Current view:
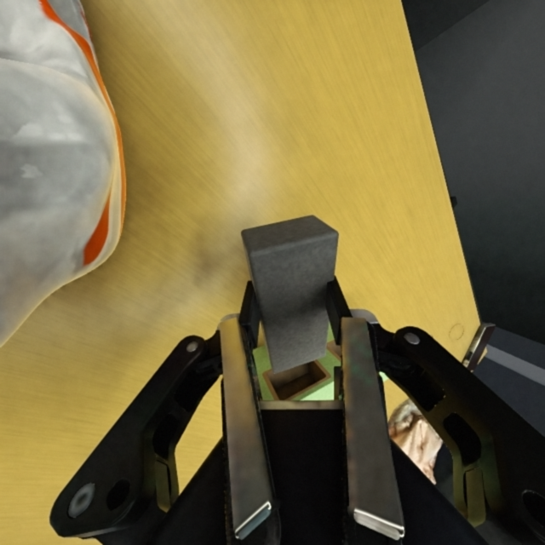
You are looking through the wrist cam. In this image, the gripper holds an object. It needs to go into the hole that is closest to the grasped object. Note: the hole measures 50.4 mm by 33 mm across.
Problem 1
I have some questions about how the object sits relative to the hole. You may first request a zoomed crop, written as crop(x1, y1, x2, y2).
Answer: crop(160, 190, 430, 460)
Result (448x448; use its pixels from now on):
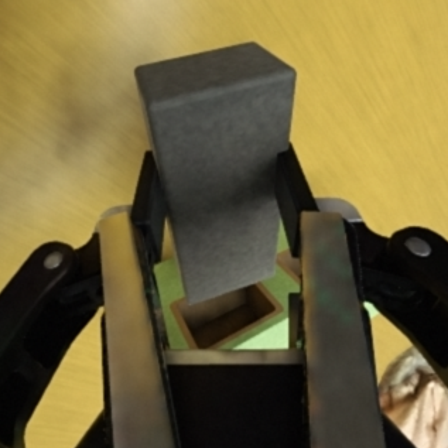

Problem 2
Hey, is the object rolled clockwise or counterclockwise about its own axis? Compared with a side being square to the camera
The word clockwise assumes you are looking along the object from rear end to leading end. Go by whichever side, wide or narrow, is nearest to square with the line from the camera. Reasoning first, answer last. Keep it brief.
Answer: Across its leading end, its midline runs from (180, 279) to (262, 253)
Square to the camera, that would run from (179, 268) to (266, 263)
So it's rolled about 16° counterclockwise
Final answer: counterclockwise

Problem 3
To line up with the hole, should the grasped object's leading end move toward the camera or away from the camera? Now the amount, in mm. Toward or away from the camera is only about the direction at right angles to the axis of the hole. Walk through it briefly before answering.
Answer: Leading end at (222, 265), hole at (225, 307)
Gap along the axis ≈ 28.6 mm
Pushed straight in, it lands at (225, 303)
Its miss has a component of 3.9 px away from the camera
Scale that way ≈ 1.45 px/mm
Offset = 3.9 / 1.45 = 2.7 mm
Final answer: toward, 2.7 mm

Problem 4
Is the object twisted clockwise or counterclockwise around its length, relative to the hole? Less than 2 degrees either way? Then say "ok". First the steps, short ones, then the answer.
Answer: Across its leading end, its midline runs from (180, 279) to (262, 253)
Matched to the hole, that would run from (183, 286) to (258, 246)
So it's rolled about 11° clockwise
Final answer: clockwise

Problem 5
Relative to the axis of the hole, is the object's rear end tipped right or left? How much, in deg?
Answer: 0 degrees

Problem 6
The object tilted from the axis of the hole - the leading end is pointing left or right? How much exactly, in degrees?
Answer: 0 degrees

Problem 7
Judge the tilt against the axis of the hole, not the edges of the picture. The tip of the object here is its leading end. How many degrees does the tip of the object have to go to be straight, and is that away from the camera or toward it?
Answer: 15°, toward the camera

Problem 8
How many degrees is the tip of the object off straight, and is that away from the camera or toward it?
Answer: 15°, away from the camera

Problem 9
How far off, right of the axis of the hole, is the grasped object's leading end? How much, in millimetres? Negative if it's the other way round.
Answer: 0.5

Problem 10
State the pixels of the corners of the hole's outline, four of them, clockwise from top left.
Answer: (175, 304), (244, 272), (277, 309), (200, 352)

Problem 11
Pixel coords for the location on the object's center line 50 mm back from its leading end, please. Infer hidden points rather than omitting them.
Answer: (217, 206)

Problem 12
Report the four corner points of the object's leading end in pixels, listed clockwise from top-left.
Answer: (174, 255), (250, 231), (275, 277), (188, 307)

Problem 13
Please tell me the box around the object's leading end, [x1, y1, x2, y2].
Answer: [174, 231, 275, 307]

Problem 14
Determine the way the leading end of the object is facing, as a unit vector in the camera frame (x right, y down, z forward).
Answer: [0.11, 0.80, 0.58]

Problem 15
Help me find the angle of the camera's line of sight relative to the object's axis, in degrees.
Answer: 31 degrees

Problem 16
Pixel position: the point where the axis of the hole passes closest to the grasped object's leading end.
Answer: (222, 269)

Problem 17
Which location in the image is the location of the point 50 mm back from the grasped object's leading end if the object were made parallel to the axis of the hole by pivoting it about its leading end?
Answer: (216, 189)
